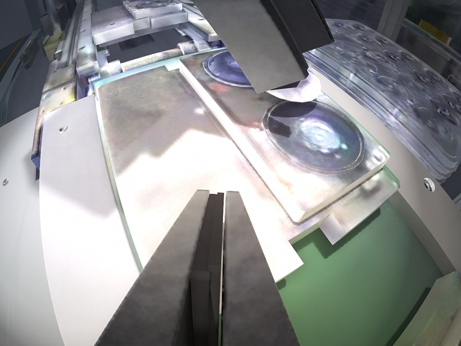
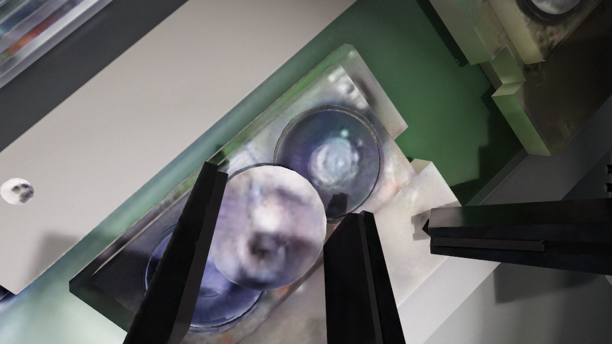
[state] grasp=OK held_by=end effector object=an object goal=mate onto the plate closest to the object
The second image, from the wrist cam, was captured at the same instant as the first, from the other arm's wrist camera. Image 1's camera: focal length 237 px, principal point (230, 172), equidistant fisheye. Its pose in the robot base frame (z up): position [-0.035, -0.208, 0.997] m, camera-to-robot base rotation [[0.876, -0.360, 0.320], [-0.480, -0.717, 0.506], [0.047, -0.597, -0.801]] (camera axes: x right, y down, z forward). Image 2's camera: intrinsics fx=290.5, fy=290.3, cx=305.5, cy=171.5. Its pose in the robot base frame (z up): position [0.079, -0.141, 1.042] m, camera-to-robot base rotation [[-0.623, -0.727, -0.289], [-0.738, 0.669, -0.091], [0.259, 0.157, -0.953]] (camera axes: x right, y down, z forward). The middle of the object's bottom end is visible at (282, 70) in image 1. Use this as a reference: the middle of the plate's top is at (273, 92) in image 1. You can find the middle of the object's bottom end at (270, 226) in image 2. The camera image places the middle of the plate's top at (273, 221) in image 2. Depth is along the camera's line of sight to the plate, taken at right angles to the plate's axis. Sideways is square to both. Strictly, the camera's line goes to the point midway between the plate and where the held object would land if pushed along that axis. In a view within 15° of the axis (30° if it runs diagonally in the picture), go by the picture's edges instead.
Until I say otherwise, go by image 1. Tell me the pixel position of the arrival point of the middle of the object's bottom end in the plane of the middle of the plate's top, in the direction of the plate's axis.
(277, 90)
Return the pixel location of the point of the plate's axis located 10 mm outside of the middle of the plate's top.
(276, 76)
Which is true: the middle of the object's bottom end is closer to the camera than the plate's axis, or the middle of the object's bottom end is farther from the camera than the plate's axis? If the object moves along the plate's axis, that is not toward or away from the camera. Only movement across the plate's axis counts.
Farther
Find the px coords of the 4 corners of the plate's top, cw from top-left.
(177, 57), (257, 42), (393, 154), (304, 212)
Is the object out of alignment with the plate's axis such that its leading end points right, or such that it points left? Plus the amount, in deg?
13° left
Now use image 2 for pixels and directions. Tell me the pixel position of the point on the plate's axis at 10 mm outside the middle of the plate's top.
(277, 229)
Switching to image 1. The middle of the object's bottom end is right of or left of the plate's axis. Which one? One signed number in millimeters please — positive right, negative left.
+2.1
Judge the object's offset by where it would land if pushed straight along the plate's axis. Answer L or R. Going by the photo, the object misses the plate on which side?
R
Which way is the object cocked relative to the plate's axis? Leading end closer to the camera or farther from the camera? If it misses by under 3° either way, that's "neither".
Farther
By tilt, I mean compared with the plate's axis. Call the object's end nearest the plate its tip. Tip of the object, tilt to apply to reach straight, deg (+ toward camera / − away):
7°
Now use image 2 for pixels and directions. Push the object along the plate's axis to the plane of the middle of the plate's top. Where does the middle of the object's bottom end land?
(266, 216)
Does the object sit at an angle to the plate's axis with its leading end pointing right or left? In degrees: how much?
11° left
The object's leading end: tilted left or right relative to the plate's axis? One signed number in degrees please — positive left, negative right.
+11
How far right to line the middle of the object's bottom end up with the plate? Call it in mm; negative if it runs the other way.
+1.9
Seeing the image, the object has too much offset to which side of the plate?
The left
